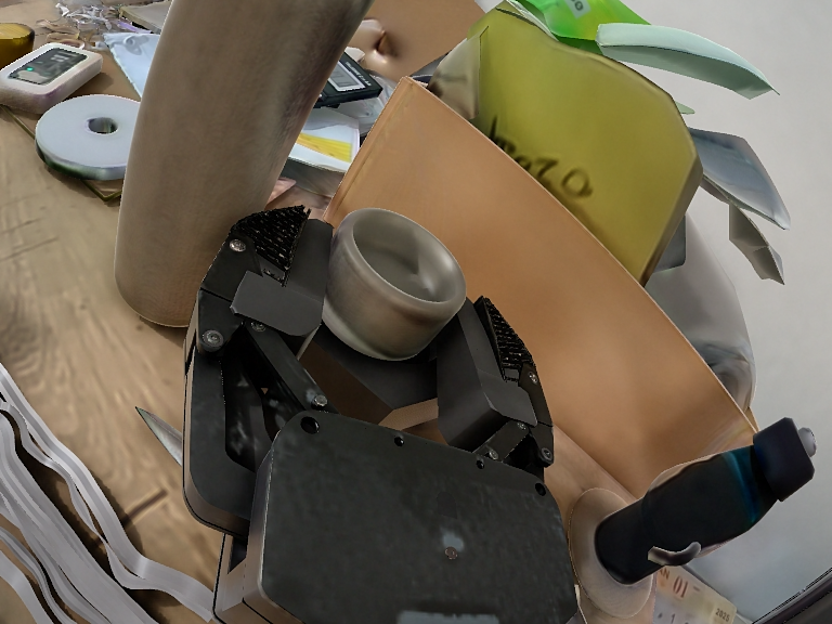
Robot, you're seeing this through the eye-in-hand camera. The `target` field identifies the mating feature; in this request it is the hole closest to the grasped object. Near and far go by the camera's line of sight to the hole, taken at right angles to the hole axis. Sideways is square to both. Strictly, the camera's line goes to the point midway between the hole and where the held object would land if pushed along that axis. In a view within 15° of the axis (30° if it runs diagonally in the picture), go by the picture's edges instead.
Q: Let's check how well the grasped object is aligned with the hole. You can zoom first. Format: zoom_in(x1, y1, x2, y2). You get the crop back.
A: zoom_in(210, 120, 540, 450)
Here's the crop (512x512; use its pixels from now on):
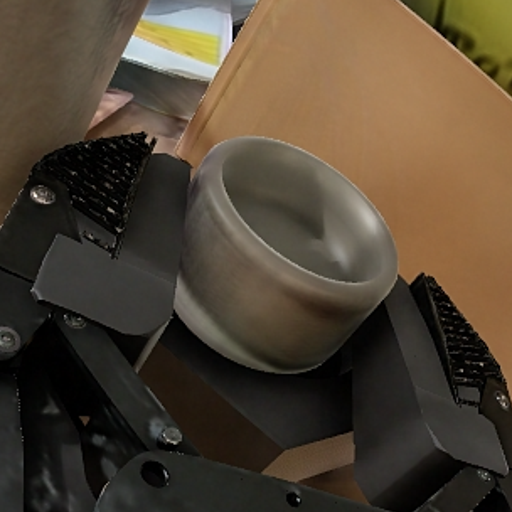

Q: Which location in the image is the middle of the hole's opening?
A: x=283, y=294

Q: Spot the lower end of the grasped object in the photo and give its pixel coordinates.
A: x=248, y=293

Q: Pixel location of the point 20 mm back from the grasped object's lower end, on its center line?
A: x=280, y=248

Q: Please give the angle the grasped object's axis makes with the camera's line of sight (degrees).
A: 51

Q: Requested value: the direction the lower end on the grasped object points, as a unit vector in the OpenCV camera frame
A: [-0.52, 0.63, 0.57]

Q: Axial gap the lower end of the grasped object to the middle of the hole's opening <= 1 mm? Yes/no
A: Yes

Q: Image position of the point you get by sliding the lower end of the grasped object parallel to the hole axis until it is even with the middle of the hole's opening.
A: x=246, y=295

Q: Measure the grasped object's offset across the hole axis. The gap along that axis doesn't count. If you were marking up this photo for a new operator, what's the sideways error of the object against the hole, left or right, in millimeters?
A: Left, 8.8 mm

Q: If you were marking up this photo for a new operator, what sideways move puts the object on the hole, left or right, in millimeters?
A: Right, 8.8 mm

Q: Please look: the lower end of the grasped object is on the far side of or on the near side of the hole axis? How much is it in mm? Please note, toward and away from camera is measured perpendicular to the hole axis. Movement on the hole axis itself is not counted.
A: 11.3 mm to the near side

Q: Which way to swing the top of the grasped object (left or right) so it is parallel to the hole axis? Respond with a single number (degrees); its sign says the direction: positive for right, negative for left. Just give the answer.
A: 0
